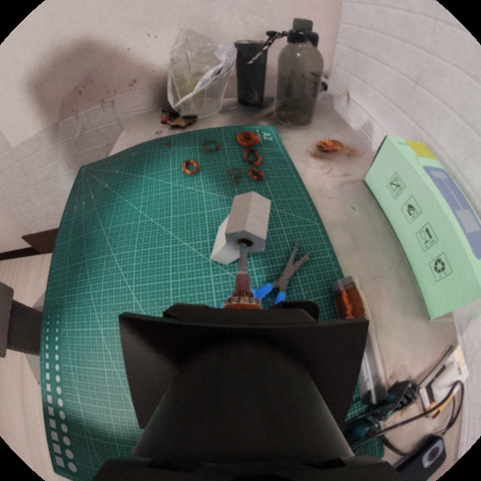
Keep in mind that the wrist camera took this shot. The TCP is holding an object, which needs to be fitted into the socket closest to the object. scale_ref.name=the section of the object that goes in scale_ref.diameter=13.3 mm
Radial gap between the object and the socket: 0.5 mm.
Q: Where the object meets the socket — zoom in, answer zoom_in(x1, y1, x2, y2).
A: zoom_in(190, 200, 290, 300)
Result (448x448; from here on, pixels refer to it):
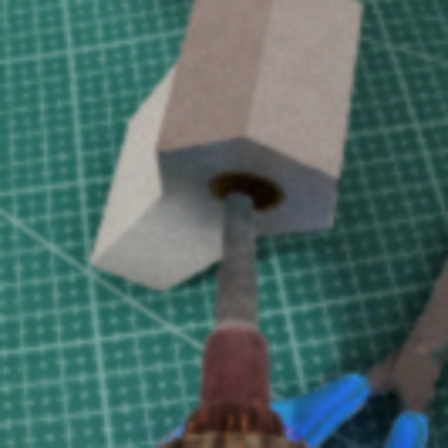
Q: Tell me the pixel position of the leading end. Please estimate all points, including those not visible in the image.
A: (238, 198)
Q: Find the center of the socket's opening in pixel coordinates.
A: (246, 192)
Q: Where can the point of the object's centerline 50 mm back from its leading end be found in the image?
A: (234, 432)
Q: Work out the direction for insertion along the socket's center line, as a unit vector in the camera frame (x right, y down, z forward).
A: [0.18, -0.85, 0.50]
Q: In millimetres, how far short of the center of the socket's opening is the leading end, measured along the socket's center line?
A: 5.1 mm
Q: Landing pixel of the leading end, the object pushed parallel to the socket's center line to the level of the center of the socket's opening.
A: (242, 178)
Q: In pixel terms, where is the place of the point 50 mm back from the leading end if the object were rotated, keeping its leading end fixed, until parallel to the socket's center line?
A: (191, 427)
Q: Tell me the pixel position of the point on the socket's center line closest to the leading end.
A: (242, 212)
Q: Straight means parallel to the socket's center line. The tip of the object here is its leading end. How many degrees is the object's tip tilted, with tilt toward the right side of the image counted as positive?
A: -9.2°
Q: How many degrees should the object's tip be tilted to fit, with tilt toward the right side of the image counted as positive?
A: 9.2°
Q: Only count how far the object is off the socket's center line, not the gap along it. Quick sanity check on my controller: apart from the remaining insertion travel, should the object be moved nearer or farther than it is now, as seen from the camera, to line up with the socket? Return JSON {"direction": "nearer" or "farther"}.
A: {"direction": "farther"}
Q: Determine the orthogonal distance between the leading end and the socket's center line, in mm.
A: 5.8 mm
